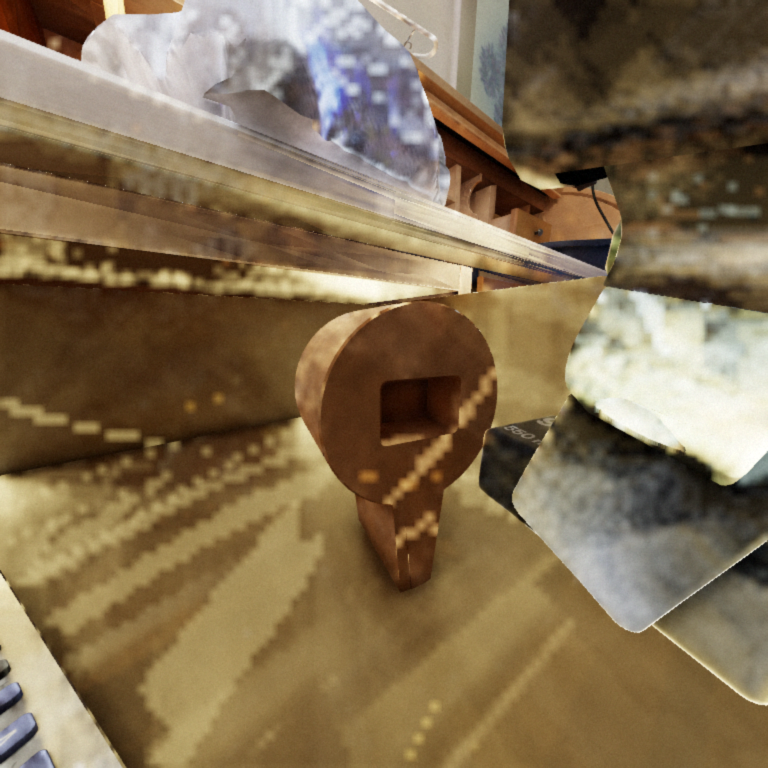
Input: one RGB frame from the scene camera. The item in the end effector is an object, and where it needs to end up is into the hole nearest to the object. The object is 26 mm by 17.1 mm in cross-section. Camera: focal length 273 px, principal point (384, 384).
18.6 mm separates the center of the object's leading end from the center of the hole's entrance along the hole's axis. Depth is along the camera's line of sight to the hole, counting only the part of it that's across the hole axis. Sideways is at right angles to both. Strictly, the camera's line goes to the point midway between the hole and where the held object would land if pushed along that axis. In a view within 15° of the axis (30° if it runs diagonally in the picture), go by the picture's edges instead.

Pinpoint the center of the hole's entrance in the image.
(422, 409)

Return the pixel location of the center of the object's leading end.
(514, 448)

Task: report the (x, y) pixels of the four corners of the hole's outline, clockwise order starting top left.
(380, 381), (461, 374), (458, 432), (380, 447)

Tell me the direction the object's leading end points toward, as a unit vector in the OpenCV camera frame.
[-0.42, -0.24, 0.87]

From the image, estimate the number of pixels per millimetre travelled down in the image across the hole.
3.4

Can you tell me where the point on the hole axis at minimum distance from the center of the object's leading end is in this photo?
(467, 429)

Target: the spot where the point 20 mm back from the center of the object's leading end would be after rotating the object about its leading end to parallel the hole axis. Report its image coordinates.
(600, 487)

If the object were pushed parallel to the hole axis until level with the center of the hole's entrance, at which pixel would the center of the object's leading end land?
(466, 426)

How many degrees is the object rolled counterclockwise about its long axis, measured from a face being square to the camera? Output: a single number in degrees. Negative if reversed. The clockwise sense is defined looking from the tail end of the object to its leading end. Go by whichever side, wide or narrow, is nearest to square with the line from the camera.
30

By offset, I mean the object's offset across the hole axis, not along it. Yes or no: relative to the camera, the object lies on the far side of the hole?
Yes

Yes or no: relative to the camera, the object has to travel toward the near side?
Yes

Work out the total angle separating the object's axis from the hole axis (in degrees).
4
